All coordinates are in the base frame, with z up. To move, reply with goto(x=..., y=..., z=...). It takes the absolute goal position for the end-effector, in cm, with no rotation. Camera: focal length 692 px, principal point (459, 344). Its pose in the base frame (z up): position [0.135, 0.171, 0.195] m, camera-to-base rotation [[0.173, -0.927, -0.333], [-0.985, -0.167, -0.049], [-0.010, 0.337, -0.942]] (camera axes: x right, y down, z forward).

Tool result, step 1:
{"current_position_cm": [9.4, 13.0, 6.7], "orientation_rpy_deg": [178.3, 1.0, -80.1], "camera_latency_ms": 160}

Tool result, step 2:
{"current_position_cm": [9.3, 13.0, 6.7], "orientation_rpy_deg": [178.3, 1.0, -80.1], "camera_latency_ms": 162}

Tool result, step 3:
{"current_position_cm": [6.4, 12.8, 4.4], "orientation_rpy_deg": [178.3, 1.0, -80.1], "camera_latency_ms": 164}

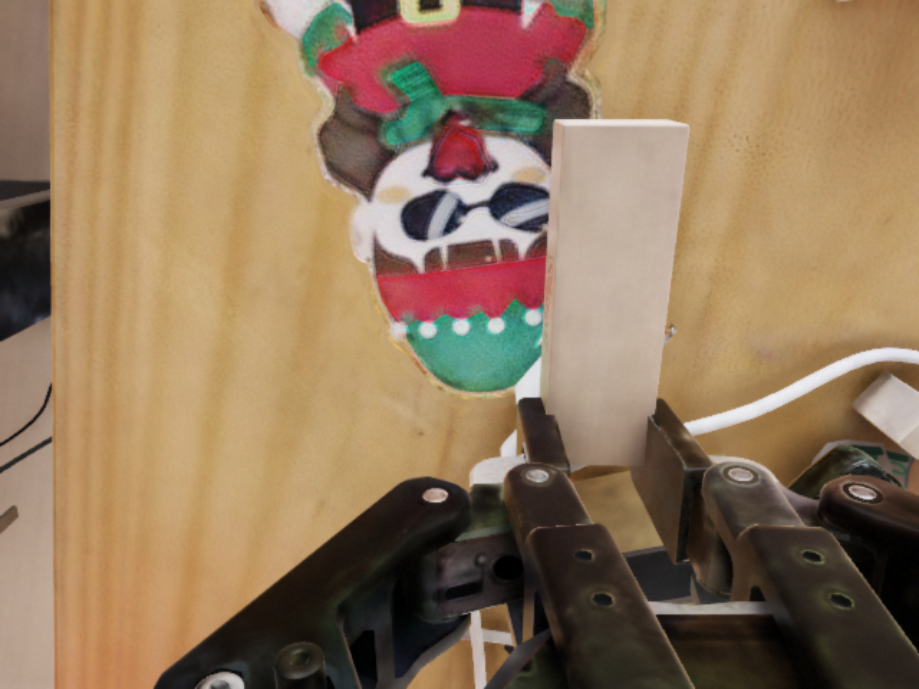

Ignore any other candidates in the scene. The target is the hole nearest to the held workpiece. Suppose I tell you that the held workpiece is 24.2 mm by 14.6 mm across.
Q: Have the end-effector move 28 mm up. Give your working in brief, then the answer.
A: Now at [6.4, 12.8, 4.4]
Move by [0.0, 0.0, 2.8]
x: 6.4 + 0.0 = 6.4
y: 12.8 + 0.0 = 12.8
z: 4.4 + 2.8 = 7.2
So: goto(x=6.4, y=12.8, z=7.2)

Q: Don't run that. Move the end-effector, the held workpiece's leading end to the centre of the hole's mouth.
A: goto(x=3.6, y=10.0, z=4.7)

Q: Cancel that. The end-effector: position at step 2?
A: [9.3, 13.0, 6.7]
